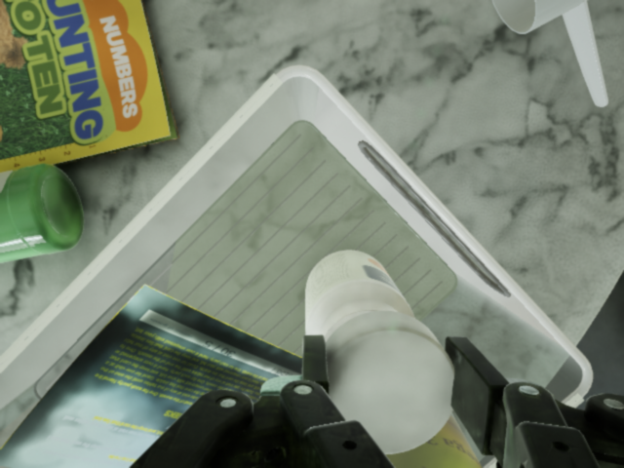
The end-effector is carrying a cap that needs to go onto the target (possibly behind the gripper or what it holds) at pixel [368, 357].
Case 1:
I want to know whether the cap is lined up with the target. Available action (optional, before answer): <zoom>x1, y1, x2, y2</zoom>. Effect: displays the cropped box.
<zoom>280, 238, 510, 468</zoom>
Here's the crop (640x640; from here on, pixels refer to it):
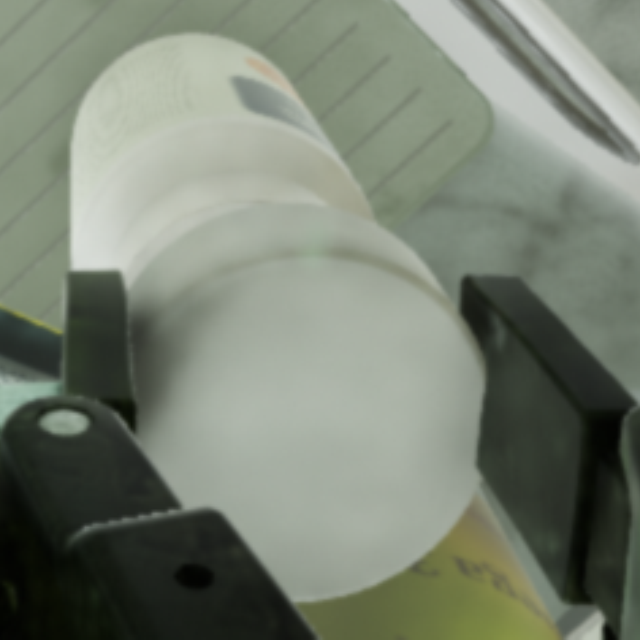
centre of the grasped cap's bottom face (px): x=280, y=370
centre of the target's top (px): x=246, y=331
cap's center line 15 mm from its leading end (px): x=302, y=430
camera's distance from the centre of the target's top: 19.7 cm
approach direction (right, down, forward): [-0.02, -0.18, 0.98]
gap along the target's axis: 20.7 mm
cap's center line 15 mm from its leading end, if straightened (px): x=300, y=428
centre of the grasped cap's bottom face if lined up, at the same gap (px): x=267, y=400
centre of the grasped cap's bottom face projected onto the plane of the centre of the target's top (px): x=257, y=304

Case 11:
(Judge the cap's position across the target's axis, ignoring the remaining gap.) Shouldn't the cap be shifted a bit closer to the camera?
No

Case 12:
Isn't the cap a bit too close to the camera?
Yes
